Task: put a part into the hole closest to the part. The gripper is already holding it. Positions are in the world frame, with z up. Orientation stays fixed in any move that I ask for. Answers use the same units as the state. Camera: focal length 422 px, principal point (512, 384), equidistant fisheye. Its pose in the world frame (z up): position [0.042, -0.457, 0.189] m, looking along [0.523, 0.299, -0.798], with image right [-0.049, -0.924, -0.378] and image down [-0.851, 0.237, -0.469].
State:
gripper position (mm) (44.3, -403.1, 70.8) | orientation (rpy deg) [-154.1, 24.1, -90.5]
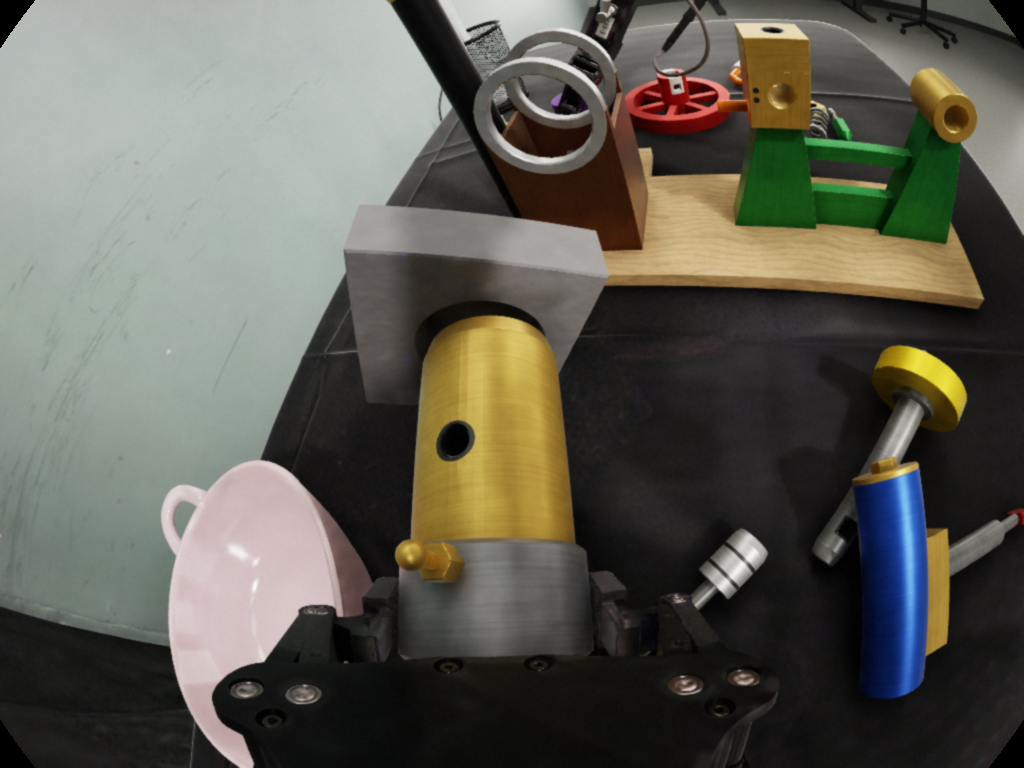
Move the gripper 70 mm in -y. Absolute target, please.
(44.3, -473.1, 70.8)
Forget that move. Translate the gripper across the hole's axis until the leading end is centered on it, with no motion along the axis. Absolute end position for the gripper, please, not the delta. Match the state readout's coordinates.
(44.3, -397.6, 67.7)
